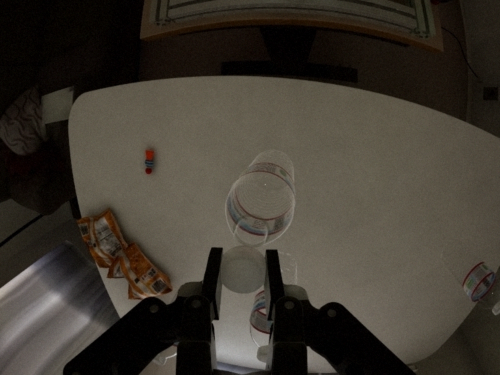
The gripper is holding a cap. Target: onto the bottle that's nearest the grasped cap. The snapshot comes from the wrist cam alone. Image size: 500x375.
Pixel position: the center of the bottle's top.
[249, 238]
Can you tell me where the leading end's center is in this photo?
[243, 266]
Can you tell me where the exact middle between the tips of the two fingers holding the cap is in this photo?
[243, 260]
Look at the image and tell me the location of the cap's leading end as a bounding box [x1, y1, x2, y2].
[220, 245, 266, 285]
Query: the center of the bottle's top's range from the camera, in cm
14.9 cm
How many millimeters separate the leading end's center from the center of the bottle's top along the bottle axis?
23 mm
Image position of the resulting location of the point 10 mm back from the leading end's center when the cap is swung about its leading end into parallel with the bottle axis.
[239, 276]
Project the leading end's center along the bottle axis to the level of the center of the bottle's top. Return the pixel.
[249, 246]
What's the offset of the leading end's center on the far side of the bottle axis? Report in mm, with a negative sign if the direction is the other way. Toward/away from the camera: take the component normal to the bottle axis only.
6
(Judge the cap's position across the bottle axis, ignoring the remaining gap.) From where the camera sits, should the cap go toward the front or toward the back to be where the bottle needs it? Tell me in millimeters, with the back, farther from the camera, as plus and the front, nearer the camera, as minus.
-6 mm
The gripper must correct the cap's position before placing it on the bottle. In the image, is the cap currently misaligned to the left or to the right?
To the right
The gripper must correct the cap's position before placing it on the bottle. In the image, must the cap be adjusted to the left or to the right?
To the left
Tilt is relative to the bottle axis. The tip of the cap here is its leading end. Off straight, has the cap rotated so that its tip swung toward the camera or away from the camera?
Away from the camera
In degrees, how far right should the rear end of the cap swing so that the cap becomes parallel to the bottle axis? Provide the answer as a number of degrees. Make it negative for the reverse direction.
-7.2
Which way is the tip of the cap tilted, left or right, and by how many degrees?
Left, 7.2 degrees
